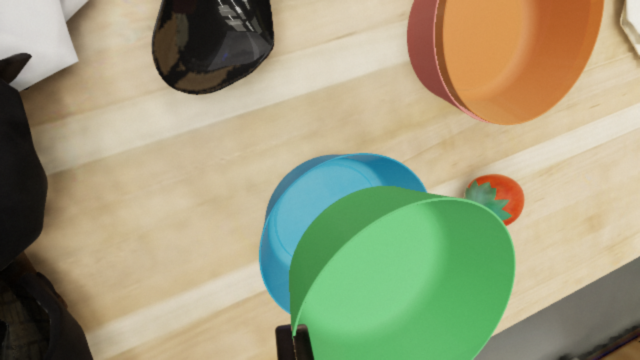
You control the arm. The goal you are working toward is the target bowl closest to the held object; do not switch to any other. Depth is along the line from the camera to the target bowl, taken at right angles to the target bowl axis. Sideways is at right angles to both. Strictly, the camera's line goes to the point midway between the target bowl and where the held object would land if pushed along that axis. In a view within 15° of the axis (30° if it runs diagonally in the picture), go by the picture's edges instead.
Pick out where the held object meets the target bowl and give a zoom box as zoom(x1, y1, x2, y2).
zoom(220, 70, 500, 350)
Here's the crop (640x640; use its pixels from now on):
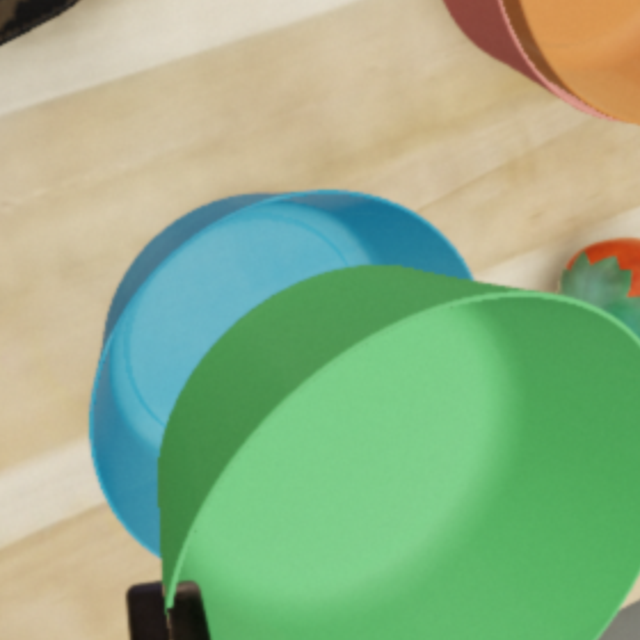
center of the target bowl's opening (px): [304, 399]
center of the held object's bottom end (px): [336, 438]
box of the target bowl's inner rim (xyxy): [96, 197, 483, 578]
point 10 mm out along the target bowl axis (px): [319, 416]
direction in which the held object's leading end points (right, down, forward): [-0.35, -0.33, 0.88]
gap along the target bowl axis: 19.8 mm
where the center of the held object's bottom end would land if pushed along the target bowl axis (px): [305, 402]

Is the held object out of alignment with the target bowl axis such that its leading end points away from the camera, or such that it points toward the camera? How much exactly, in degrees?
toward, 3°

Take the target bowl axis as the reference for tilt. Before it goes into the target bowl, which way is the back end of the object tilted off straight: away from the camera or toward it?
The back end is tilted 3° away from the camera.
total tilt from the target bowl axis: 3°
